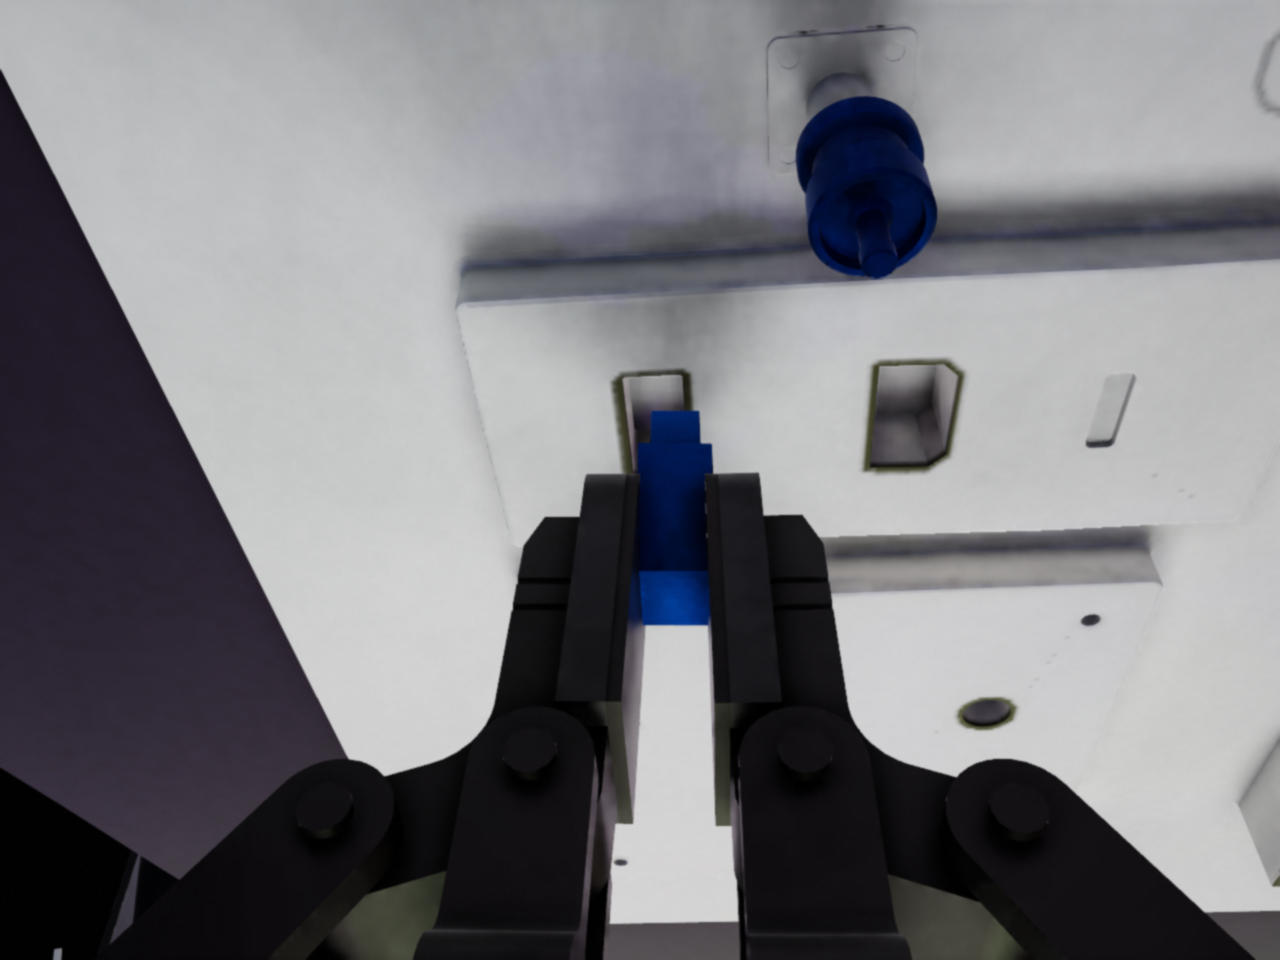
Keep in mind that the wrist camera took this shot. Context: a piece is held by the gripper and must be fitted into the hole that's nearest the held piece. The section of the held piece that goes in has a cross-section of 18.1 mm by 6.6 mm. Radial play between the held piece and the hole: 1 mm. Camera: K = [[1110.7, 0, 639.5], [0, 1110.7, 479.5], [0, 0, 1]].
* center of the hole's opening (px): [656, 429]
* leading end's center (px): [677, 461]
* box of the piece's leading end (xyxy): [651, 409, 702, 510]
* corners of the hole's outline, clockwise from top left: [621, 378], [682, 374], [689, 476], [633, 478]
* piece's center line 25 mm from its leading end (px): [678, 593]
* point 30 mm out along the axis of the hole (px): [656, 591]
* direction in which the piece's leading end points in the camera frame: [0.02, -0.65, 0.76]
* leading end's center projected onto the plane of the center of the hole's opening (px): [677, 414]
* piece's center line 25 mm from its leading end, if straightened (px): [680, 606]
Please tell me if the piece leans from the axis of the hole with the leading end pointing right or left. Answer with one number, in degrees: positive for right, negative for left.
1
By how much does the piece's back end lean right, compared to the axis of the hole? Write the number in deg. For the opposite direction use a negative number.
-1
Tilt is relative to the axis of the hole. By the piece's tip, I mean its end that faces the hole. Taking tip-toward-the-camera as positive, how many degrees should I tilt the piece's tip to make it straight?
6 degrees
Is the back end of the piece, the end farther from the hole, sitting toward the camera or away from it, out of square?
Toward the camera
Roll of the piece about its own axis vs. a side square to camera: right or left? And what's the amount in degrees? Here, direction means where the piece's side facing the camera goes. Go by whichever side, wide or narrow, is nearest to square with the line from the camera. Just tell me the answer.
left, 2°
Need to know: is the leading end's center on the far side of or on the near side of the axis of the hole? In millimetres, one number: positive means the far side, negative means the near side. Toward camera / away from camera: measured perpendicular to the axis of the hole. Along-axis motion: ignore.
-3.0
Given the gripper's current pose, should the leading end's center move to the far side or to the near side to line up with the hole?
far side
